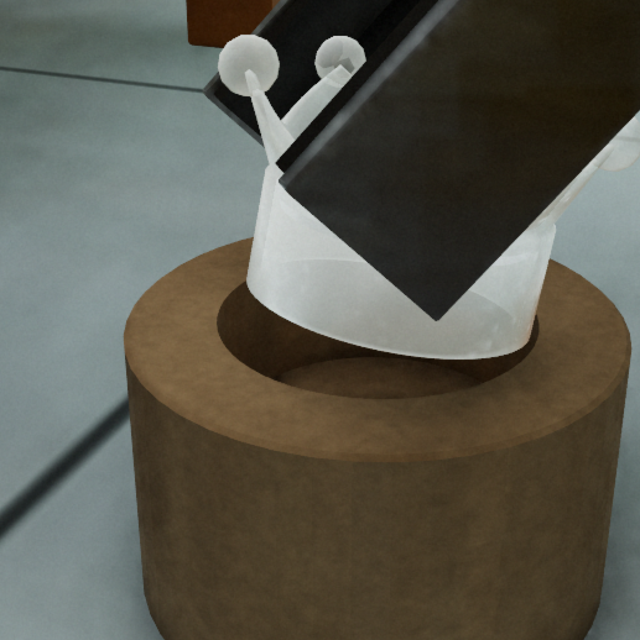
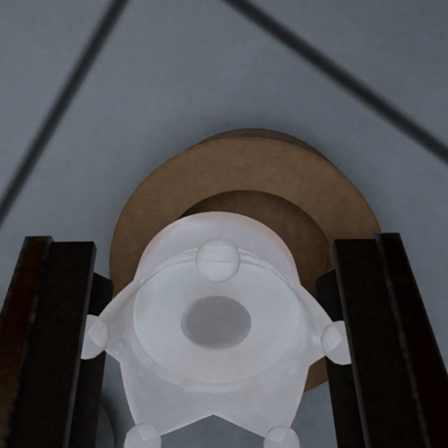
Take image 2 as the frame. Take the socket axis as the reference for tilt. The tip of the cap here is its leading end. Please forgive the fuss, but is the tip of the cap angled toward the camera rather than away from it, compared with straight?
Yes

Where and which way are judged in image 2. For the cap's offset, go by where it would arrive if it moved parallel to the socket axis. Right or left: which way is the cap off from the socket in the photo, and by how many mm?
Left, 6.4 mm

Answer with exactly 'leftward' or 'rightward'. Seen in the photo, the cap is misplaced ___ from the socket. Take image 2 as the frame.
leftward

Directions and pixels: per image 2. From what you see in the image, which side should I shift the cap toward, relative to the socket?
The right

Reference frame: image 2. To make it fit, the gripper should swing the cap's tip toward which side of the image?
Right
